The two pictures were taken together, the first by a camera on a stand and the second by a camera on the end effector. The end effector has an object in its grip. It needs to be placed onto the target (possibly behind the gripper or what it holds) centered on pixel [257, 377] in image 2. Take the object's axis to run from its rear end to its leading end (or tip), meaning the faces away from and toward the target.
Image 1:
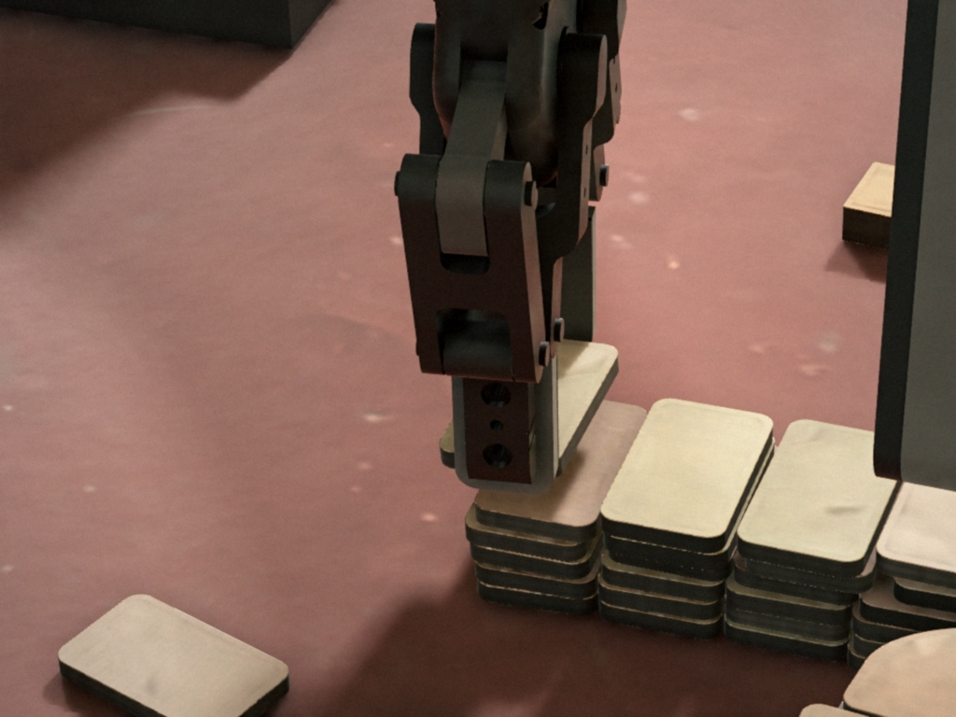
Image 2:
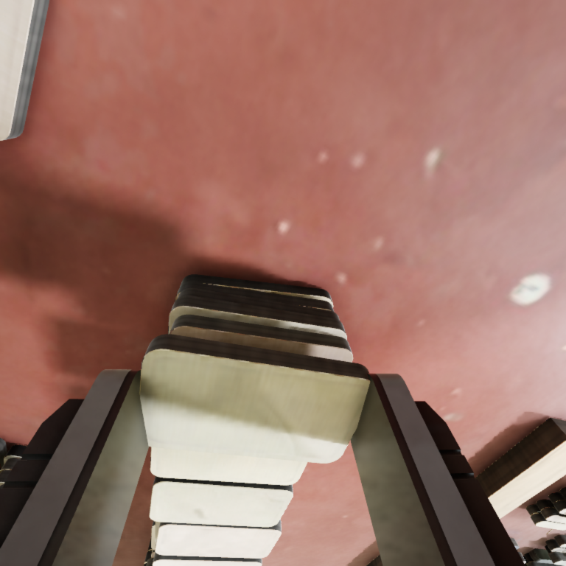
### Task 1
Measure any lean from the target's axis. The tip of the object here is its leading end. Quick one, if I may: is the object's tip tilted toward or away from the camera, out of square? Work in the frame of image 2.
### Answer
Away
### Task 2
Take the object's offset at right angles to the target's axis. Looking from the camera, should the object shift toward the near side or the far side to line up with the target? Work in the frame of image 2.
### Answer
Far side
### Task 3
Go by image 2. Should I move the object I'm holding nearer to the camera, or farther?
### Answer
I should move it farther.
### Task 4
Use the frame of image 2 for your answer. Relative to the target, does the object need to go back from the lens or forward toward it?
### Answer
Back from the lens, 6.7 mm.
